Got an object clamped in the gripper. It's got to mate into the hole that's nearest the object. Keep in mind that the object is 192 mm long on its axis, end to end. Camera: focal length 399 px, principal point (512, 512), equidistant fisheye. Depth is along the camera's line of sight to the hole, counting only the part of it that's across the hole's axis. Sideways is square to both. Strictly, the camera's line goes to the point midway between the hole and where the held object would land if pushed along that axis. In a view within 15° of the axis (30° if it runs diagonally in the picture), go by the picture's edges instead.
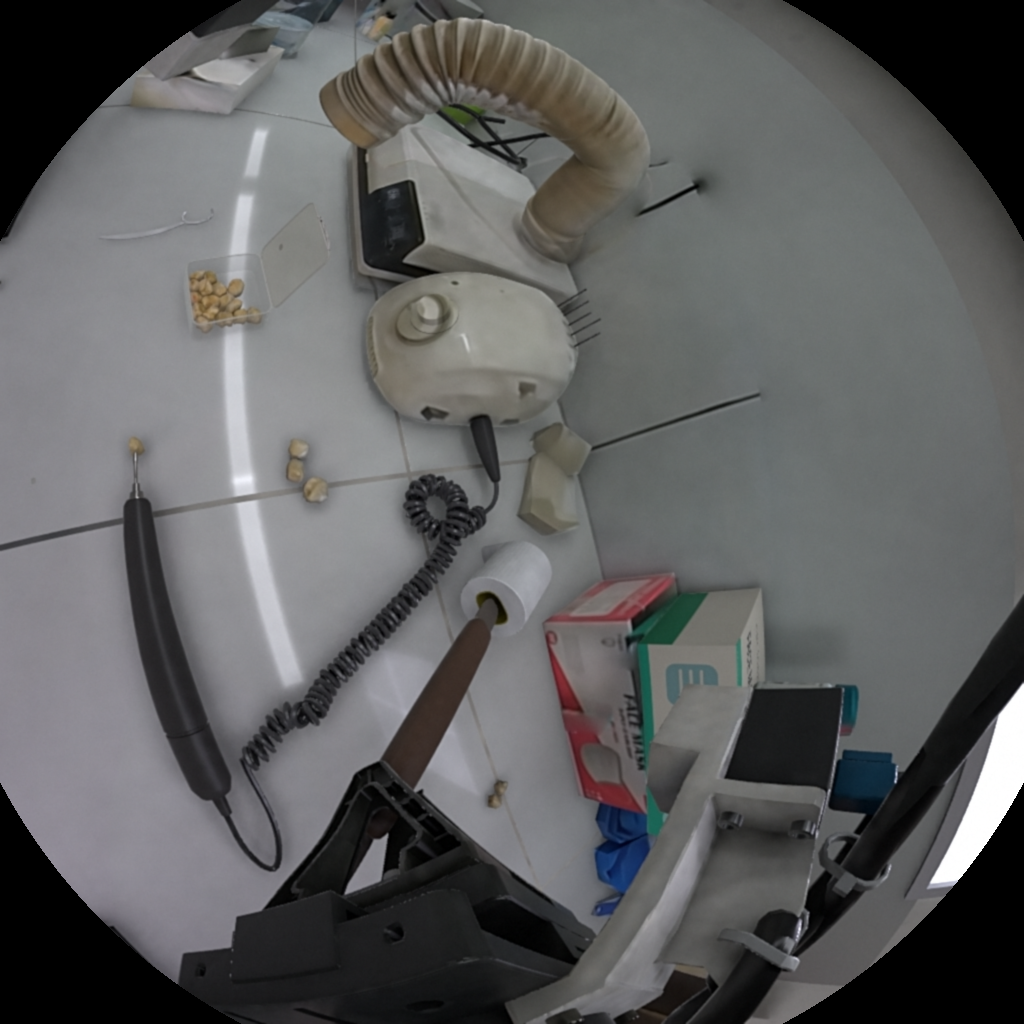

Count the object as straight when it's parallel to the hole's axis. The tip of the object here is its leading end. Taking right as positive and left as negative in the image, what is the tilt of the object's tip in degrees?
-5°
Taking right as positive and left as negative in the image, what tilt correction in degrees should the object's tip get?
5°
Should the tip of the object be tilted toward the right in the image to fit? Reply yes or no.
yes
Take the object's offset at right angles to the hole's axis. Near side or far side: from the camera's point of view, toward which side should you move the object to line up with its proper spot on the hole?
Far side
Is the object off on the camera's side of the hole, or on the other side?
the camera's side
